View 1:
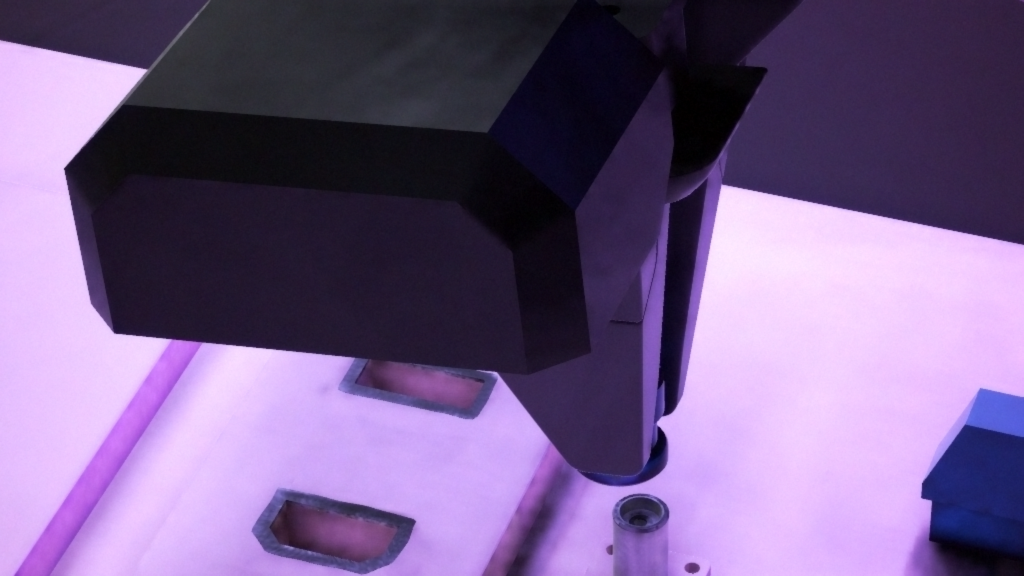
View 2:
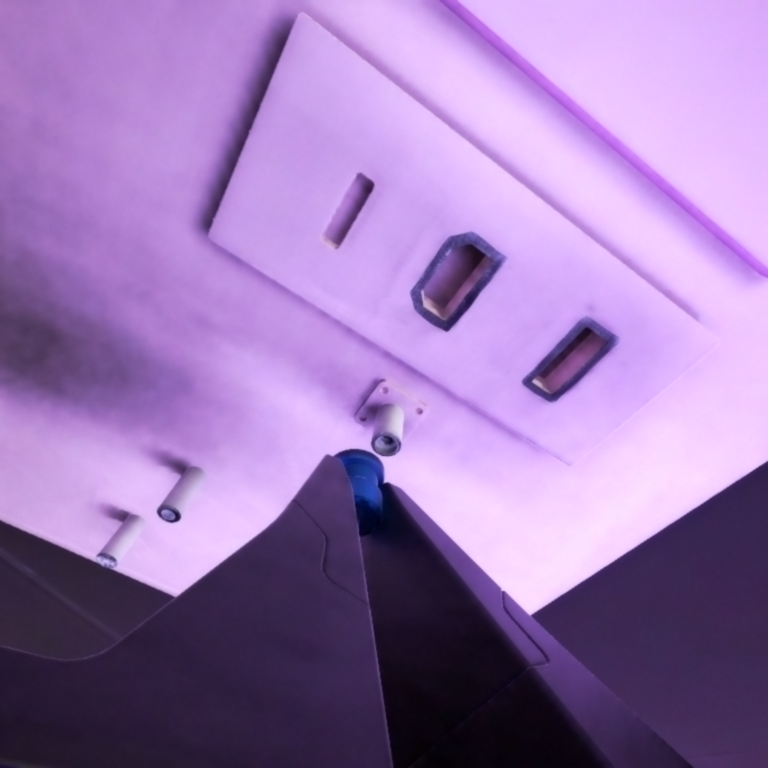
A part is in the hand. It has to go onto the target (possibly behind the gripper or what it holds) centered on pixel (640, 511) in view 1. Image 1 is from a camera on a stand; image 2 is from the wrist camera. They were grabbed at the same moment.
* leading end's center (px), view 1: (620, 459)
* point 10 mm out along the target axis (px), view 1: (641, 460)
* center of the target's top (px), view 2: (386, 445)
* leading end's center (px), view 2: (355, 470)
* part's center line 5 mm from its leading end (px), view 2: (354, 485)
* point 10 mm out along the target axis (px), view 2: (382, 469)
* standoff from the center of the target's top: 16 mm
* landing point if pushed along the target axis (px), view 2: (364, 430)
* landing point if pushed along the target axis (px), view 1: (619, 542)
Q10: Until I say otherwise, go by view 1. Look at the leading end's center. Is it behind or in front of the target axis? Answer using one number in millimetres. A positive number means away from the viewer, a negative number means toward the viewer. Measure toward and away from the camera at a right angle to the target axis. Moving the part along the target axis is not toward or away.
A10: -7
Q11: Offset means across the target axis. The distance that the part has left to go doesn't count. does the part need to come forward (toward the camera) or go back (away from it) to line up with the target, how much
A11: back, 7 mm
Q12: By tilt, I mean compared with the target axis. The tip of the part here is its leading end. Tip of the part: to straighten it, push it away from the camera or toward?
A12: Away
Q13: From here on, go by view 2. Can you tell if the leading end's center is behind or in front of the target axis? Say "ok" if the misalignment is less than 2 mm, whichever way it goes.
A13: in front
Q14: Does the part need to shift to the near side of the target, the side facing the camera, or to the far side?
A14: far
